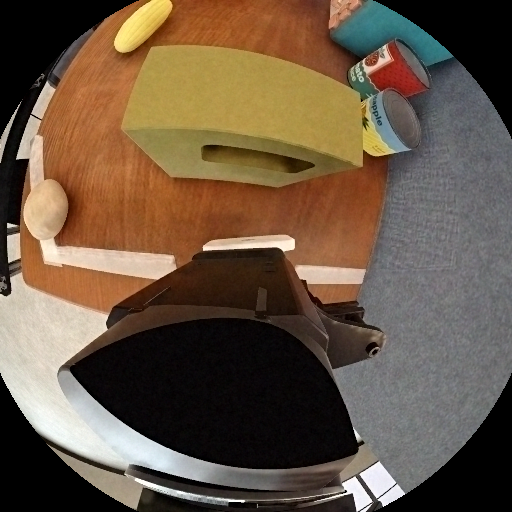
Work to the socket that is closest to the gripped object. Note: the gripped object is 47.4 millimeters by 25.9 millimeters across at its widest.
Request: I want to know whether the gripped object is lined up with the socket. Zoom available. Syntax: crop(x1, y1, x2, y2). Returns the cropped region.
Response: crop(170, 100, 370, 300)
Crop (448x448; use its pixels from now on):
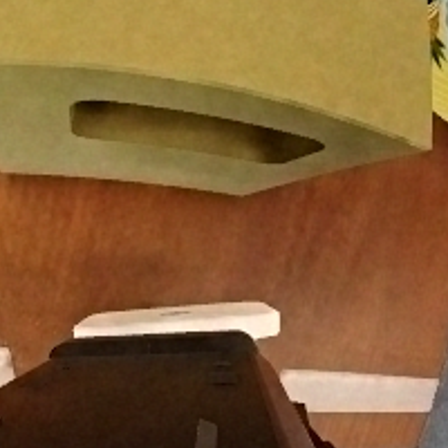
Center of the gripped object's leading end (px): [175, 312]
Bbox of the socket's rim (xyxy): [68, 97, 336, 166]
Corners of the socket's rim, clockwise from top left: [68, 97], [336, 145], [276, 166], [71, 137]
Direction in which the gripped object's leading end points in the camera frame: [-0.07, -0.97, -0.22]
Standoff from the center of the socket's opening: 38.1 mm
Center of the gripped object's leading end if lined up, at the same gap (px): [174, 325]
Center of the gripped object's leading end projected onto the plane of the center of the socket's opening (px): [191, 157]
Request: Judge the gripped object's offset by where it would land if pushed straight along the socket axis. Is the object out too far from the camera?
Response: Yes
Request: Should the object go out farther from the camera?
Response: No
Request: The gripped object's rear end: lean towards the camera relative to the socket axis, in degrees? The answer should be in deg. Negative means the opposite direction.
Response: -0.3
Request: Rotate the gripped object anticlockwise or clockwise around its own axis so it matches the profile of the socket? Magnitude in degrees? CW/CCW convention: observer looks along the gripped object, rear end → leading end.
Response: 11.9° clockwise
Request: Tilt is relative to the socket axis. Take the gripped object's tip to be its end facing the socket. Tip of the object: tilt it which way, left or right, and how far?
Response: 9.7° to the right
